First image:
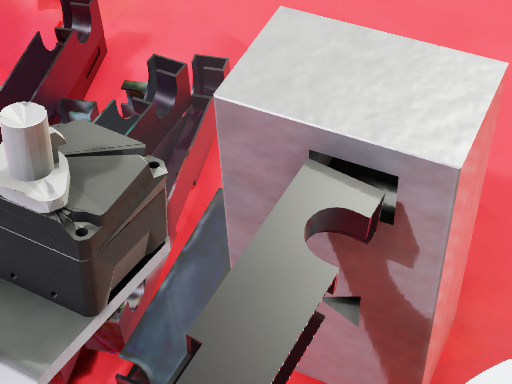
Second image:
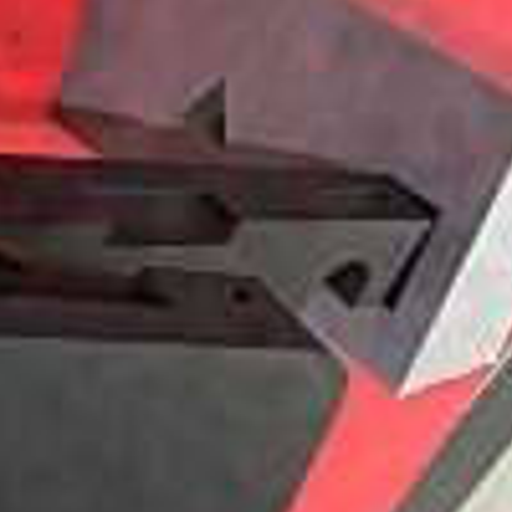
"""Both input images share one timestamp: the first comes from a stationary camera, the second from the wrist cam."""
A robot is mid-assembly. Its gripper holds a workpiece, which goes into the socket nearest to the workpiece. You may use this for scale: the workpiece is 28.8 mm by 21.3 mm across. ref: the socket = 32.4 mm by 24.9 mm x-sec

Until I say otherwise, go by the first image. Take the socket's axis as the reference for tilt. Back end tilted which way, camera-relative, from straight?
Away from the camera.

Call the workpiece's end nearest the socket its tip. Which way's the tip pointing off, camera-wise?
Toward the camera.

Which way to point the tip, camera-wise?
Away from the camera.

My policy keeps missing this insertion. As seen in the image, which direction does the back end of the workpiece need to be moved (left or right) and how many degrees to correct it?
Right, 3 degrees

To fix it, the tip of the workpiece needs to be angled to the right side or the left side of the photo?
It needs to be angled to the left side.

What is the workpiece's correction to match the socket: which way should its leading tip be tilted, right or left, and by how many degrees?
Left, 3 degrees

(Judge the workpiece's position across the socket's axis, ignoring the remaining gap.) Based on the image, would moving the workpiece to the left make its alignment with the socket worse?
Yes

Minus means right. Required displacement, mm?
-1.6 mm

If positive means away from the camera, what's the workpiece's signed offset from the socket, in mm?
-1.0 mm

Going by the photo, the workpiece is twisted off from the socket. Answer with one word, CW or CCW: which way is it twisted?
CW

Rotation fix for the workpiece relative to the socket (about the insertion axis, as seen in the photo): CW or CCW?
CCW

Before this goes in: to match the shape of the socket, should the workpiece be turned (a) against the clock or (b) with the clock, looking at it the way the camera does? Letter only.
a
